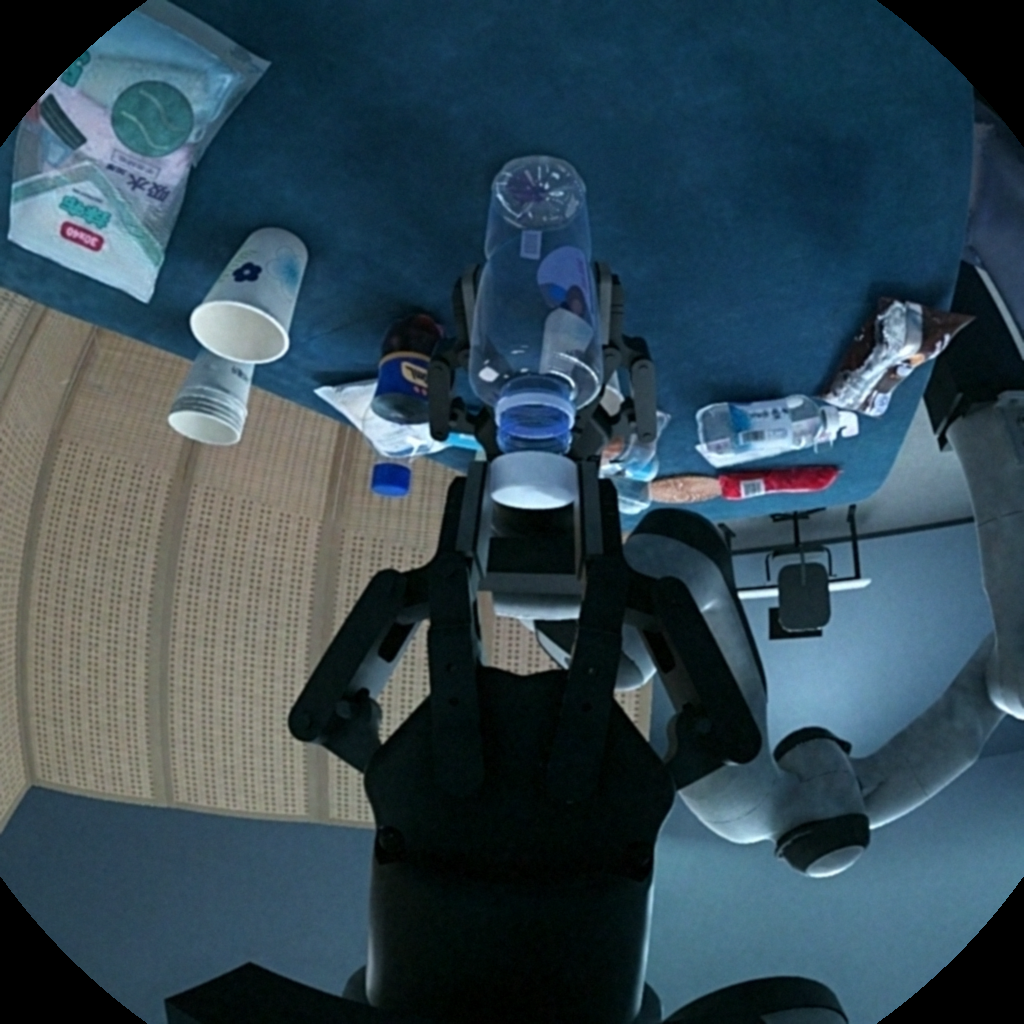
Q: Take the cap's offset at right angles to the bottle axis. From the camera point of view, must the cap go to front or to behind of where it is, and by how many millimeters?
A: To behind, 6 mm
